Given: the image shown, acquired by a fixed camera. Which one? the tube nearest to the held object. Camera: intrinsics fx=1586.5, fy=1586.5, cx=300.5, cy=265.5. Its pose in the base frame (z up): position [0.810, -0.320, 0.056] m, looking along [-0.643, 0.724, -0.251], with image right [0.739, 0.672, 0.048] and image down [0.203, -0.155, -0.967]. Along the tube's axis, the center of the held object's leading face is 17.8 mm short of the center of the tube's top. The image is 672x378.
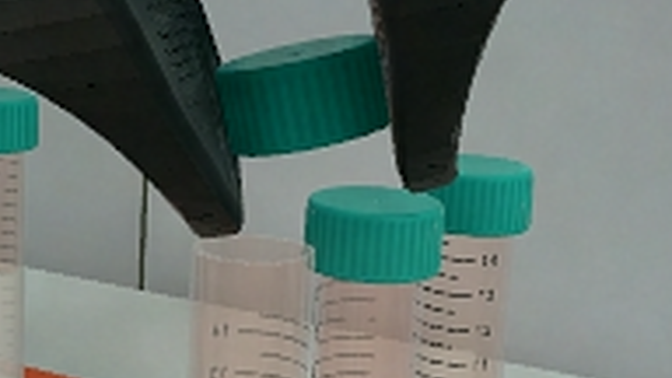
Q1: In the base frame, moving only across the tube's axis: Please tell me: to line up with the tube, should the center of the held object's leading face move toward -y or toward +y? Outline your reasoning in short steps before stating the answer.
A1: Move to the right ≈ -7.0 mm, along [0.74, 0.67, 0.00]
Move further from the camera ≈ 11.9 mm, along [-0.67, 0.74, 0.00]
y: -7.0 × 0.67 + 11.9 × 0.74 = 4.1 mm
Answer: +y

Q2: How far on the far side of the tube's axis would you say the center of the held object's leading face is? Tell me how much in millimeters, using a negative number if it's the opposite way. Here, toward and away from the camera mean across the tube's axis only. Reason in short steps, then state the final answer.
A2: Leading end at (313, 134), tube at (253, 247)
Gap along the axis ≈ 17.8 mm
Pushed straight on, it lands at (306, 272)
Its miss has a component of 22.4 px nearer to the camera
Scale that way ≈ 1.89 px/mm
Offset = 22.4 / 1.89 = 11.9 mm
Answer: -11.9

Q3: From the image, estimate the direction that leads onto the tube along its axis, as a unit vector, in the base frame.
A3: [0.00, 0.00, -1.00]

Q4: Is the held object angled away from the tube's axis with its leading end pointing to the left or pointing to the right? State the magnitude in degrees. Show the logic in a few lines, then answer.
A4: Leading end at (313, 134)
10 mm back along its center line: (297, 56)
If it were straight, that would be at (317, 54)
The difference has a component of 19.9 px to the left
At about 8.1 px/mm, that's 19.9 / 8.1 = 2.5 mm
Its top leans asin(2.5 / 10) = 14° that way, so its leading end points to the right
Answer: 14 deg right

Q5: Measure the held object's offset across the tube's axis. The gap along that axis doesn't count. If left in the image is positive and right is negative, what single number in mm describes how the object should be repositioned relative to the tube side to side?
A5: +7.0 mm

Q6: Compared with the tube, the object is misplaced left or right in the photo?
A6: Right

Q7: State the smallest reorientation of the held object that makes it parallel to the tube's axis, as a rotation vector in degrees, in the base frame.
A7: [-9, 11, 0]
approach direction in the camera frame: [-0.05, 0.97, 0.25]
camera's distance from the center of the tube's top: 21.4 cm
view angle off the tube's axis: 76 deg
